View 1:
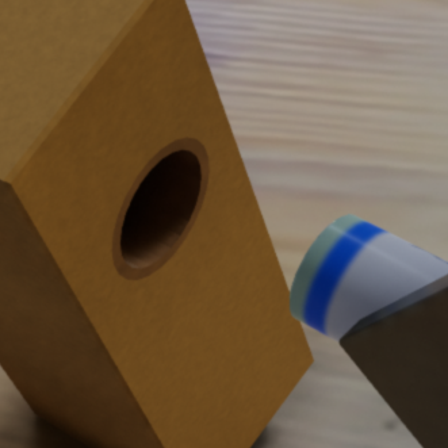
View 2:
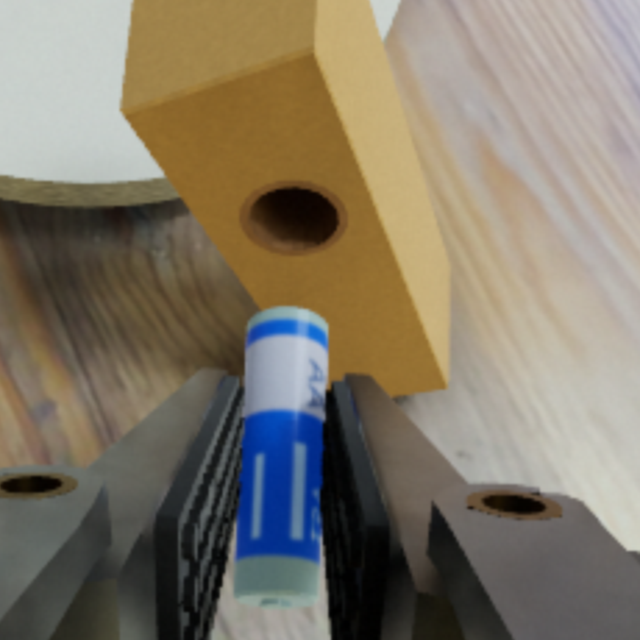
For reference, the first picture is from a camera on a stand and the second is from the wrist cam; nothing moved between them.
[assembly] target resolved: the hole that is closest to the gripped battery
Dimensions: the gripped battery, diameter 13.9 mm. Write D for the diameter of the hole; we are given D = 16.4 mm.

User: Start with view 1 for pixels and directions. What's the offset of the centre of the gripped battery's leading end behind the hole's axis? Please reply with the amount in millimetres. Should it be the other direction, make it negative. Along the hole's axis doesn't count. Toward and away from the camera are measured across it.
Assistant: -2
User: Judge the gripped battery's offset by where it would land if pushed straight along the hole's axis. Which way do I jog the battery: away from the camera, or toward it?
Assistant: away
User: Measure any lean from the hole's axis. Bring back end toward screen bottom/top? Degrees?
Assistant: Toward screen top, 2°
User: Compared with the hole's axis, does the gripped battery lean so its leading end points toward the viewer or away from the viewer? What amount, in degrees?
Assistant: toward, 3°
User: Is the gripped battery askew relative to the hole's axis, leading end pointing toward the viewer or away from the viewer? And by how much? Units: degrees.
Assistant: toward, 3°
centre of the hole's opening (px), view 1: [161, 210]
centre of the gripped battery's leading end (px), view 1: [321, 265]
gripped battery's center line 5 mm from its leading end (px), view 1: [357, 284]
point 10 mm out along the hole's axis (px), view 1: [224, 241]
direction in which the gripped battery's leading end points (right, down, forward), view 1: [-0.71, -0.48, 0.51]
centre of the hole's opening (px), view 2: [293, 220]
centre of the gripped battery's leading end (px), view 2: [287, 326]
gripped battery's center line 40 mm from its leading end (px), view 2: [277, 553]
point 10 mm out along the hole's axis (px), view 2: [290, 268]
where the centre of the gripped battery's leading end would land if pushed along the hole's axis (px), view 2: [294, 206]
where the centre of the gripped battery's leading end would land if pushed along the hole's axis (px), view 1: [162, 188]
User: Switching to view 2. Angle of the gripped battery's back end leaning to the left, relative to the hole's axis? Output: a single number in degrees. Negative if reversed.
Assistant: -1
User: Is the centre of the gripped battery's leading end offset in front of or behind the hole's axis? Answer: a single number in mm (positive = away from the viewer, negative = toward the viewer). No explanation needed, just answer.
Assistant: -4
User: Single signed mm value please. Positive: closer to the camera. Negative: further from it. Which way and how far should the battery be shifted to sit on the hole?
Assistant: -4
